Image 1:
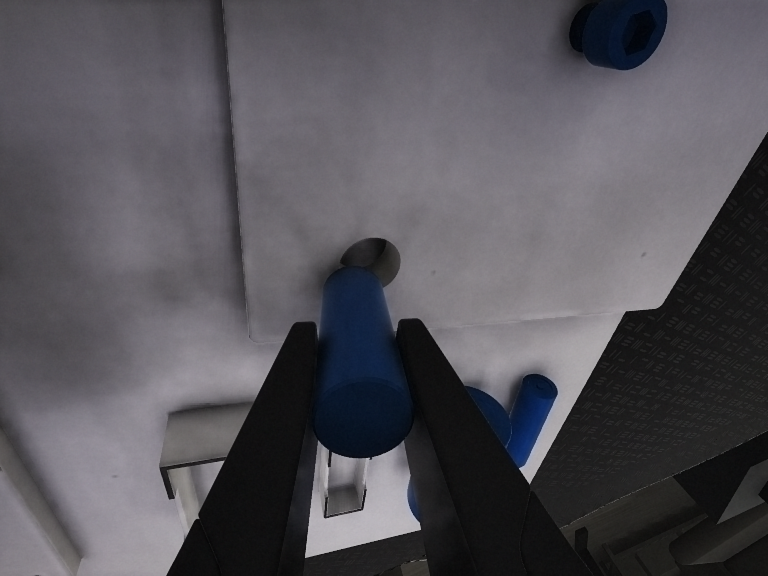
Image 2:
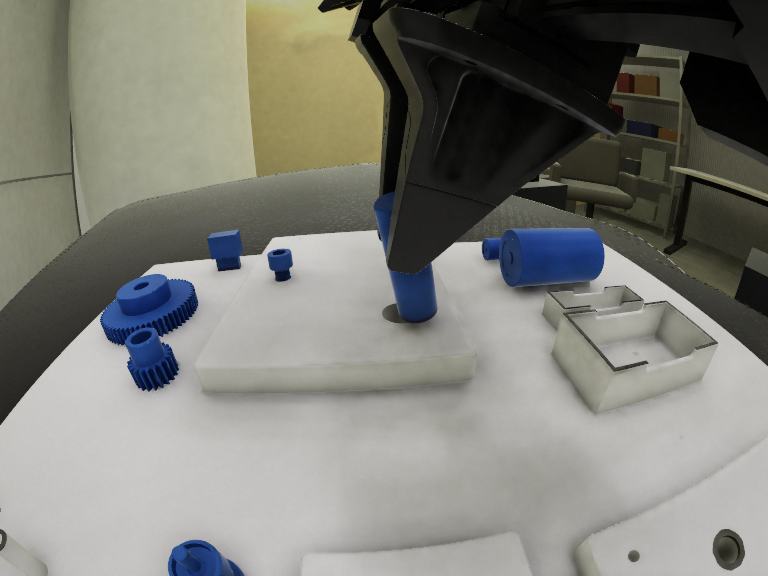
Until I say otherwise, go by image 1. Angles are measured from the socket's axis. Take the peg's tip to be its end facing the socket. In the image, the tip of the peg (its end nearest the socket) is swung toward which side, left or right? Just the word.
right

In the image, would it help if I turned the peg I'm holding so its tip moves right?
No

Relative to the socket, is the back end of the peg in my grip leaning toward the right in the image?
No

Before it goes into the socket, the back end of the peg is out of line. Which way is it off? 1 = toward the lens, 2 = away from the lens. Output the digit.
1

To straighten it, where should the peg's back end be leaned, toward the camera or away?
It should be leaned away from the camera.

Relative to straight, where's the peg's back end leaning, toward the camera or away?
It's leaning toward the camera.

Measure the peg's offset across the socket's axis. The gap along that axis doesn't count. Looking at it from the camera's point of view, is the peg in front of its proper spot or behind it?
behind

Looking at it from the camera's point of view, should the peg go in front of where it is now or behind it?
front

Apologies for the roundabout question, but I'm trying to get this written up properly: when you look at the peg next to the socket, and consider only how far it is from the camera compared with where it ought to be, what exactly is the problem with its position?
It's too far from the camera

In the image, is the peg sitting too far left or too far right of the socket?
Left

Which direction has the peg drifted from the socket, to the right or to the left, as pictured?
It has drifted to the left.
